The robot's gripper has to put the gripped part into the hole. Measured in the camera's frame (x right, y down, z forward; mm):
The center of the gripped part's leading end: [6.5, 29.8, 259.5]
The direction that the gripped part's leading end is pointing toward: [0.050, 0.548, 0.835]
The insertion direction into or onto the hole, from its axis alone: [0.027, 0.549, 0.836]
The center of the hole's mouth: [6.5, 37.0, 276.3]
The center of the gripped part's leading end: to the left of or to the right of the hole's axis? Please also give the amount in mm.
right, 0.5 mm
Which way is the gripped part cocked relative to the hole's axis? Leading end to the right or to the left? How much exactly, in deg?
right, 1.3 degrees
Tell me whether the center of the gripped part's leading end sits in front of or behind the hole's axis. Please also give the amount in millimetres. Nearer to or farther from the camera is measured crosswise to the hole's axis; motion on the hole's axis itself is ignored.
in front, 3.2 mm
